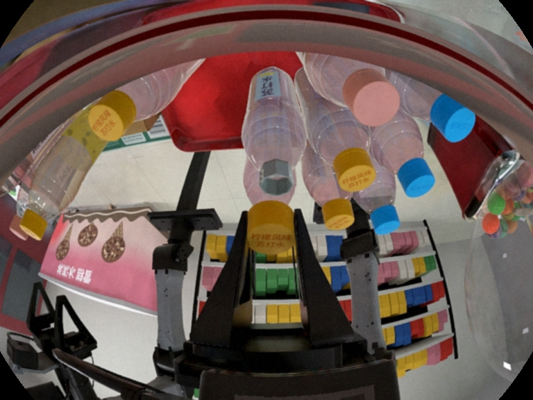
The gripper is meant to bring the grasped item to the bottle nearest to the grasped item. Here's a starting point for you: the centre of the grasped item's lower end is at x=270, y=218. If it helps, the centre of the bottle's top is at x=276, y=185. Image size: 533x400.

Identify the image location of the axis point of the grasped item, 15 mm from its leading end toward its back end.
x=270, y=236
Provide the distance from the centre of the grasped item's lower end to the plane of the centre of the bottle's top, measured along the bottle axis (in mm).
29.9 mm
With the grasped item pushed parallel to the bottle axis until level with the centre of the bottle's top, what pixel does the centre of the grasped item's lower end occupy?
x=270, y=183
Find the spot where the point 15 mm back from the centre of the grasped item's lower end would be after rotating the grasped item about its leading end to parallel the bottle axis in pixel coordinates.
x=270, y=239
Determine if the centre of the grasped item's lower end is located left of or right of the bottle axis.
left
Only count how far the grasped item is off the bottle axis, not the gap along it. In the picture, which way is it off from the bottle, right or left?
left
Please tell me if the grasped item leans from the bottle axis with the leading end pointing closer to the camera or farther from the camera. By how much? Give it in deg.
farther, 13.1°
